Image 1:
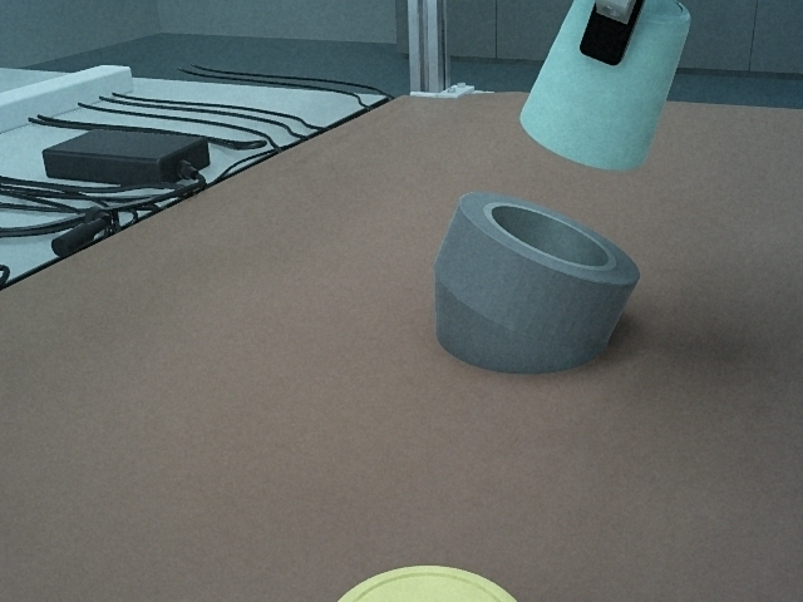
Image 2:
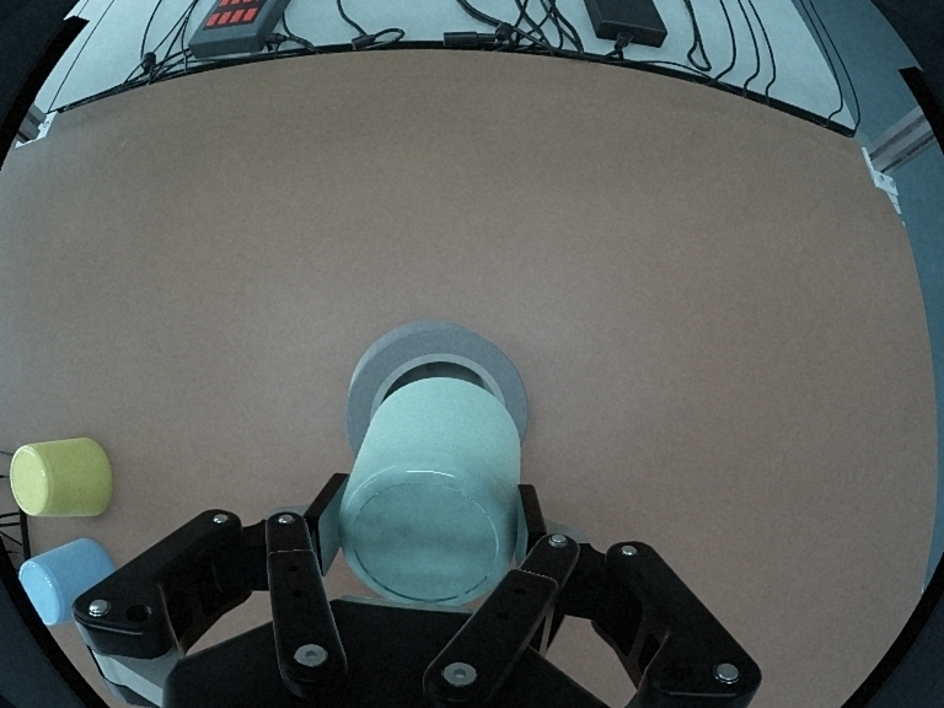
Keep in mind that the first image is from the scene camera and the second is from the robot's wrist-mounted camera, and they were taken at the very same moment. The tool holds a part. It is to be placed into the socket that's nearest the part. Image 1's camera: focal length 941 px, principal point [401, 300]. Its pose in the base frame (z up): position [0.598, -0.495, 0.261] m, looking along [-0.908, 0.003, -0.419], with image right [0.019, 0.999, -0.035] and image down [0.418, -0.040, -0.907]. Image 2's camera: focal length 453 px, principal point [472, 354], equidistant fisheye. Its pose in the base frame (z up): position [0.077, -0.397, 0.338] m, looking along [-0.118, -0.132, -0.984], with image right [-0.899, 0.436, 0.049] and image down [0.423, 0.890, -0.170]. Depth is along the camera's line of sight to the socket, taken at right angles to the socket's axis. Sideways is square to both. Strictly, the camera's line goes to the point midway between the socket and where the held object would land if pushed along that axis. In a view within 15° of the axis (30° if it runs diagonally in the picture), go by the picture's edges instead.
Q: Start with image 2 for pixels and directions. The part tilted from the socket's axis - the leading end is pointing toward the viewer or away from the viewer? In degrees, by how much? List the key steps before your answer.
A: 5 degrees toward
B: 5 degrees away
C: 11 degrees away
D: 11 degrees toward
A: Leading end at [442, 452]
50 mm back along its center line: [432, 502]
If it were straight, that would be at [462, 503]
The difference has a component of 10.6 px toward the viewer
At about 2.28 px/mm, that's 10.6 / 2.28 = 4.6 mm
Its back end leans asin(4.6 / 50) = 5° that way, so its leading end points away from the viewer
Answer: B
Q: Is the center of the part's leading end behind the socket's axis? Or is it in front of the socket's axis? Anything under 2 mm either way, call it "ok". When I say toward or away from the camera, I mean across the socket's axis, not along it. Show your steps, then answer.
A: Image 2: leading end at [442, 452], socket at [439, 421]
Image 1: leading end at [583, 135], socket at [549, 235]
Let g be the gap along the axis, d the offset away from image 2's camera, and s the offset to the right in image 2
s ≈ -5.0 mm
In image 2 it looks 14.3 mm out along the axis: 0.35 g + 0.94 d + 0.02 s = 14.3
In image 1 it looks 57.6 mm out along the axis: 0.96 g + 0.06 d + 0.26 s = 57.6
Solving: g = 61.8 mm, d = -7.7 mm
Answer: In front
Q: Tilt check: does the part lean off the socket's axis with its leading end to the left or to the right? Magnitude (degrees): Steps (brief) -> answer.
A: Leading end at [442, 452]
50 mm back along its center line: [432, 502]
If it were straight, that would be at [462, 503]
The difference has a component of 27.0 px to the left
At about 2.66 px/mm, that's 27.0 / 2.66 = 10.2 mm
Its back end leans asin(10.2 / 50) = 12° that way, so its leading end points to the right
Answer: Right, 12 degrees
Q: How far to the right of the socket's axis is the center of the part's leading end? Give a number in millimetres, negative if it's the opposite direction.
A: -5.0
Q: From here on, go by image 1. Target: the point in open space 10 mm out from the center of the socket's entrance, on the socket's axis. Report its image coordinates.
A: [556, 219]
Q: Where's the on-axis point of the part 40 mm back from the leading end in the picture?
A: [609, 69]
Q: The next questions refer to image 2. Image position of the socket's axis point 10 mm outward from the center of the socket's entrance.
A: [441, 426]
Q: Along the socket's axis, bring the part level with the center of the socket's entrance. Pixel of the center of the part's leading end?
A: [427, 413]
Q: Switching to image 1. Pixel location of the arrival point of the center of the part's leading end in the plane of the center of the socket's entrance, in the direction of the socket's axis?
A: [538, 233]
